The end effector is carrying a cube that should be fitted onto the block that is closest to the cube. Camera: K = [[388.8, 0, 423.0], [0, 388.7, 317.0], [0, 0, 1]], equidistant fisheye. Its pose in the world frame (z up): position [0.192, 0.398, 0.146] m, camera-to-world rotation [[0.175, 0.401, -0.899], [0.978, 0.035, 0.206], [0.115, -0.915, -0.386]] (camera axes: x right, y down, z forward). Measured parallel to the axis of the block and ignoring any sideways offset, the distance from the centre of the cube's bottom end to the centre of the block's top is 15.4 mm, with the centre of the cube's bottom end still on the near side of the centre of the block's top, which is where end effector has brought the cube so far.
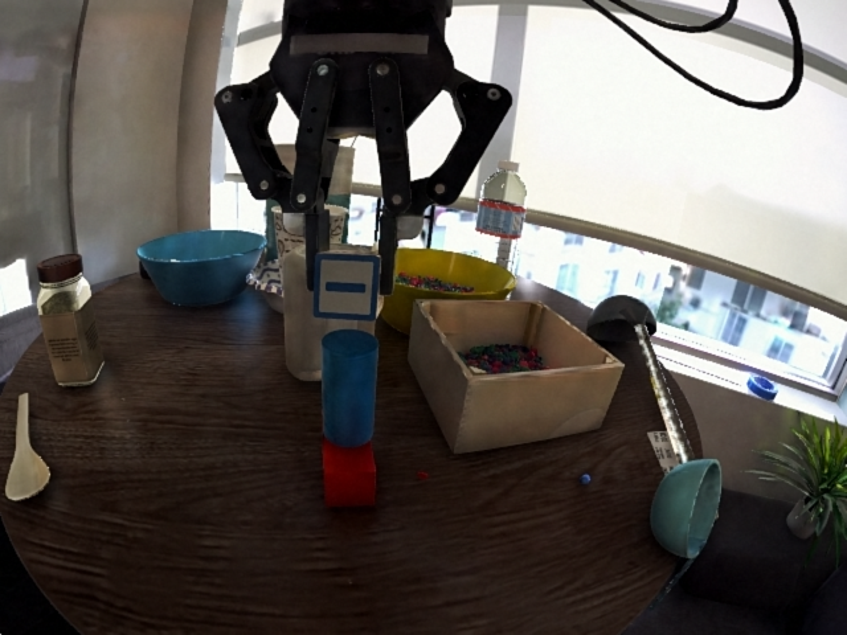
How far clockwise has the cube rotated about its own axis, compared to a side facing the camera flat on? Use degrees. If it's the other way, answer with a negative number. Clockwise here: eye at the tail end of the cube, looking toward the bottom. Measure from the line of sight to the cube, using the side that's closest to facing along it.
10.7
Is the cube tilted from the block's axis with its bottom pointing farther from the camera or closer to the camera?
closer
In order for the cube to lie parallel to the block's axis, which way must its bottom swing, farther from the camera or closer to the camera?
farther
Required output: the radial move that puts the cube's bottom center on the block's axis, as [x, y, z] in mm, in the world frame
[0.2, 0.5, 0.0]
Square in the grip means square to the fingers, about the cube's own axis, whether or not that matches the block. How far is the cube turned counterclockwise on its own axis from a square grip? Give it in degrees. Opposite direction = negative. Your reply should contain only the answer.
-0.4
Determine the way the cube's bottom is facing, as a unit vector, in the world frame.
[0.18, 0.02, -0.98]
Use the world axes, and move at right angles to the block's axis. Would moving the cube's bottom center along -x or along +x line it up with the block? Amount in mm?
+x, 0.2 mm
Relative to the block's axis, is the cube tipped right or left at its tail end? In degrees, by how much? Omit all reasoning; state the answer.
left, 1.3 deg
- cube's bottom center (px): [350, 312]
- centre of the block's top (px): [350, 340]
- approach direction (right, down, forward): [-0.11, 0.92, 0.39]
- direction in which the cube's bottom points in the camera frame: [-0.06, 0.97, 0.22]
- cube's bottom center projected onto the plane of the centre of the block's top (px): [349, 340]
